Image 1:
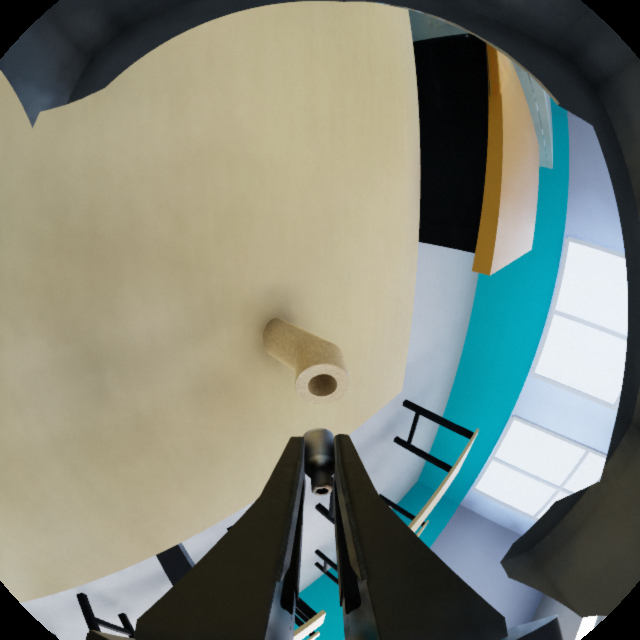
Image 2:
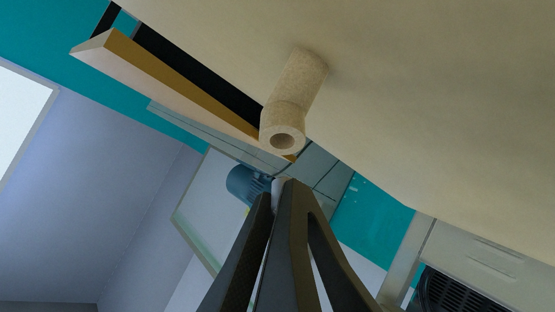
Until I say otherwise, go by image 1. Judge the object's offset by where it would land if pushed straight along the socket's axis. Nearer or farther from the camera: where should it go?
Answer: nearer
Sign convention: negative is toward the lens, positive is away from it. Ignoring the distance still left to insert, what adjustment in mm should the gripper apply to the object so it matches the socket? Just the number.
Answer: -1.8
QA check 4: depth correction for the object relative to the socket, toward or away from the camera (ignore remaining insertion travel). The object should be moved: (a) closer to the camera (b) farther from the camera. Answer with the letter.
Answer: a
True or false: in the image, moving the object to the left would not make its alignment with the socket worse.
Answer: False
